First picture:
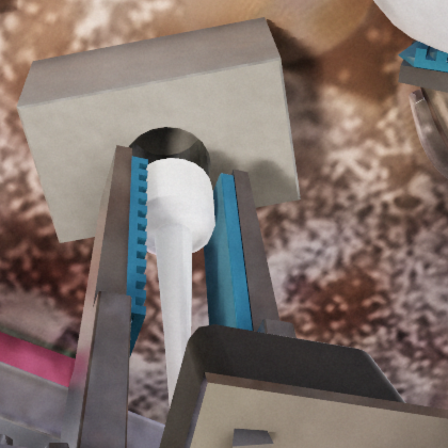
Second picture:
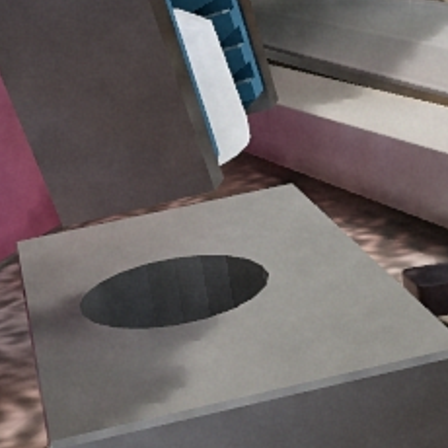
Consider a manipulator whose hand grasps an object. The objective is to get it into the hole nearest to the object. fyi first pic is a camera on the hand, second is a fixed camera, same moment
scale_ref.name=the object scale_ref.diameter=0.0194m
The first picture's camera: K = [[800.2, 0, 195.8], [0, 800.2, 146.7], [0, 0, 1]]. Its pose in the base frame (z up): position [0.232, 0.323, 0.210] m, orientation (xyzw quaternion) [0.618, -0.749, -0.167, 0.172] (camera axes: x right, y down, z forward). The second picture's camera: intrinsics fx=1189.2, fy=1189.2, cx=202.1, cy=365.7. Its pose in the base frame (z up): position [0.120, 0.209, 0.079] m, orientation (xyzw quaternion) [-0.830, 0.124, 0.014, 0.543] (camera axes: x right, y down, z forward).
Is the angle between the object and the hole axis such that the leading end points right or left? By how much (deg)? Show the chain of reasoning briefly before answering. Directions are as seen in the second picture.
Leading end at (168, 165)
10 mm back along its center line: (137, 79)
If it were straight, that would be at (153, 75)
The difference has a component of 16.4 px left
At about 9.29 px/mm, that's 16.4 / 9.29 = 1.8 mm
Its rear end leans asin(1.8 / 10) = 10° that way, so its leading end points right
So: 10° right
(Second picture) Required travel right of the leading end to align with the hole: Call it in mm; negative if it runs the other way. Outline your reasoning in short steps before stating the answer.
Leading end at (168, 165), hole at (173, 289)
Gap along the axis ≈ 14.9 mm
Pushed straight in, it lands at (190, 289)
Its miss has a component of 16.6 px right
Scale that way ≈ 8.58 px/mm
Offset = 16.6 / 8.58 = 1.9 mm
So: -1.9
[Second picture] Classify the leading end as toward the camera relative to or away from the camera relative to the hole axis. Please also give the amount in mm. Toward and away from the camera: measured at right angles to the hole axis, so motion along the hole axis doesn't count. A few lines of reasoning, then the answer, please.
The second picture: leading end at (168, 165), hole at (173, 289)
The first picture: leading end at (171, 189), hole at (167, 166)
Let g be the gap along the axis, d the offset away from the second picture's camera, and s the offset to the right in the second picture
s ≈ 1.9 mm
In the second picture it looks 13.6 mm out along the axis: 0.94 g + 0.35 d = 13.6
In the first picture it looks 0.8 mm across the axis (right is positive): -1.0 d - 0.05 s = 0.8
Solving: g = 14.8 mm, d = -0.9 mm
So: 0.9 mm toward
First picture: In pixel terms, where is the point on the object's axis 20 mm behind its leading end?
(173, 249)
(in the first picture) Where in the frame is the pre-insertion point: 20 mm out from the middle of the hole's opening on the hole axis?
(168, 207)
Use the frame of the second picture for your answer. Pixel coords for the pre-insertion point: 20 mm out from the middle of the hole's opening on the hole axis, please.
(143, 121)
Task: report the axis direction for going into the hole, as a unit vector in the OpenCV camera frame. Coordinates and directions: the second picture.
[0.16, 0.90, 0.41]
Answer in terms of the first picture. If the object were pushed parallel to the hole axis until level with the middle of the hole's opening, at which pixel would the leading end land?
(170, 159)
